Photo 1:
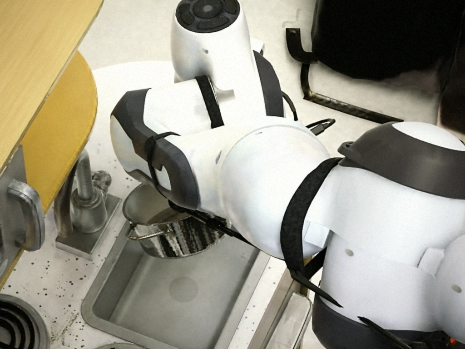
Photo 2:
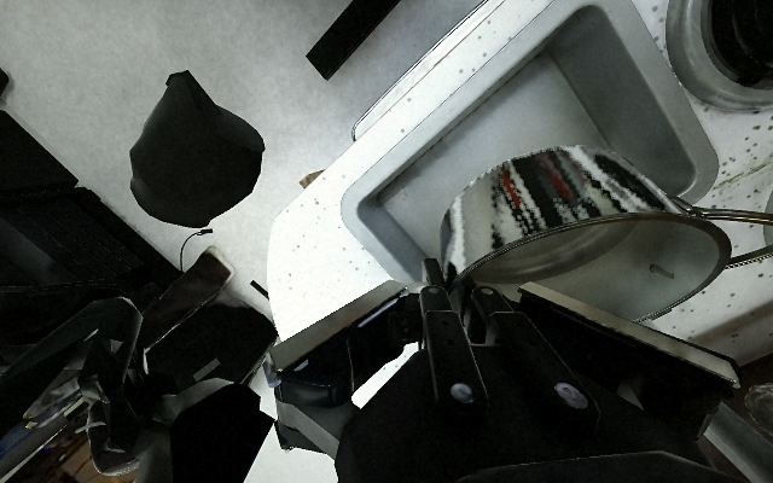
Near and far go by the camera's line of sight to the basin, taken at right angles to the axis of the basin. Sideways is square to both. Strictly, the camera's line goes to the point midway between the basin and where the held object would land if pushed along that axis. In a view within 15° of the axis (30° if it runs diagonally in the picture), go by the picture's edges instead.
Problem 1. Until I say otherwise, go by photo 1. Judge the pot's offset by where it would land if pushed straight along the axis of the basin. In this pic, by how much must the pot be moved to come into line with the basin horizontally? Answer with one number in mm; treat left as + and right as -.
+4 mm
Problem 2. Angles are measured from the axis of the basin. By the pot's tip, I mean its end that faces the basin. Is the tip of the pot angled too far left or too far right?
Too far right
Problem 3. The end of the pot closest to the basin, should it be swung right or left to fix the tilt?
It should be swung left.
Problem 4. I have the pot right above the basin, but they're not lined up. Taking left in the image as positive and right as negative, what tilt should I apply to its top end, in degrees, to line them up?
-18°
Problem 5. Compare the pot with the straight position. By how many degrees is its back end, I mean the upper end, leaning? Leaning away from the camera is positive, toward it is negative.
+27°
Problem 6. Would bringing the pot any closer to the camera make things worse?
No
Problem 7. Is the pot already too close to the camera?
No
